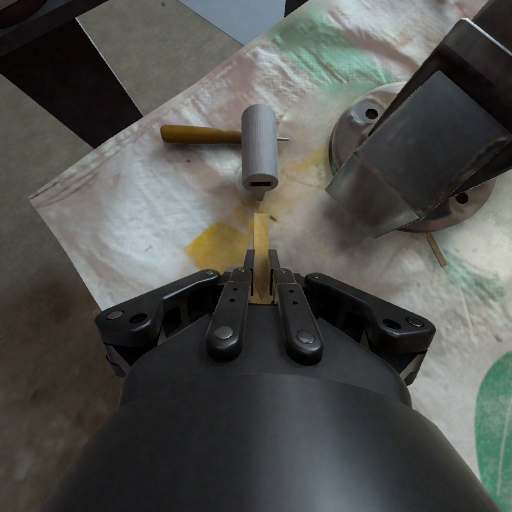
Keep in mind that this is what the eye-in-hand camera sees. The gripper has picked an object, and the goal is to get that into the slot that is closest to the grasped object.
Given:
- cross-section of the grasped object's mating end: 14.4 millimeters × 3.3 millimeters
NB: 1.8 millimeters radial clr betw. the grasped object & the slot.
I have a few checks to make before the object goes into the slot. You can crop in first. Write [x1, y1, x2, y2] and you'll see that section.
[210, 160, 320, 270]
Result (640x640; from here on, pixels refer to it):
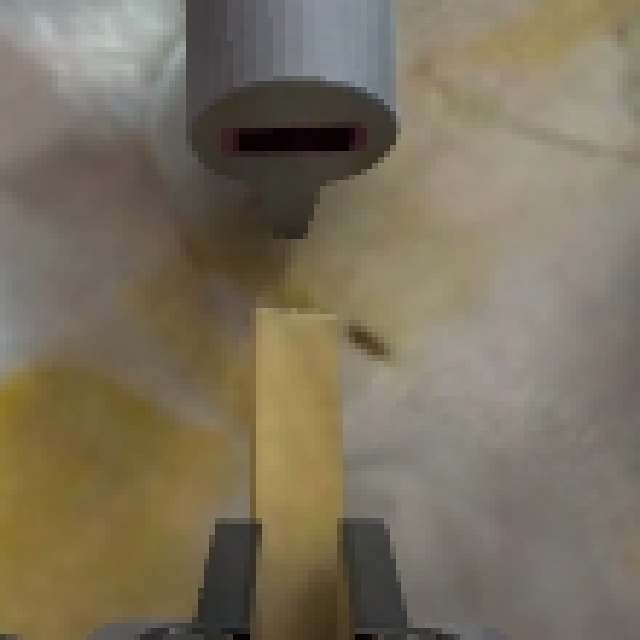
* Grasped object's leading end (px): [294, 312]
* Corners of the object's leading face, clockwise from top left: [255, 305], [340, 312], [333, 320], [249, 313]
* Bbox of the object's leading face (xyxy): [249, 305, 340, 320]
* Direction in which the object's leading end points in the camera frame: [-0.01, -0.99, 0.15]
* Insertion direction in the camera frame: [-0.02, -0.99, 0.13]
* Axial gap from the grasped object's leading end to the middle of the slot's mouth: 23 mm
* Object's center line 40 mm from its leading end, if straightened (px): [301, 572]
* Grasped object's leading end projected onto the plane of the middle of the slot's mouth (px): [291, 170]
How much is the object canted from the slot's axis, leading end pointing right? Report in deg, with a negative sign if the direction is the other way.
1
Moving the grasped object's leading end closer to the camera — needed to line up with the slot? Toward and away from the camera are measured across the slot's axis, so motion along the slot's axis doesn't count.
Yes
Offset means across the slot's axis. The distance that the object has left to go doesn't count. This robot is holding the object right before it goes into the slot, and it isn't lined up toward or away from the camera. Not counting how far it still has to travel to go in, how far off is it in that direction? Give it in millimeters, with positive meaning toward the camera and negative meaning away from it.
-9 mm
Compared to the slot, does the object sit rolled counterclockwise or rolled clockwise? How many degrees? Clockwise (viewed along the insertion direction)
Can't tell exactly from this view: somewhere between 21° clockwise and 7° counterclockwise. A closer look or another angle would help.
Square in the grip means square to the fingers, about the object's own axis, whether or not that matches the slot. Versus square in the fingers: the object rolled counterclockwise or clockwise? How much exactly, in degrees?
Unclear from this view: somewhere between 25° clockwise and 3° counterclockwise. A closer look or another angle would help.
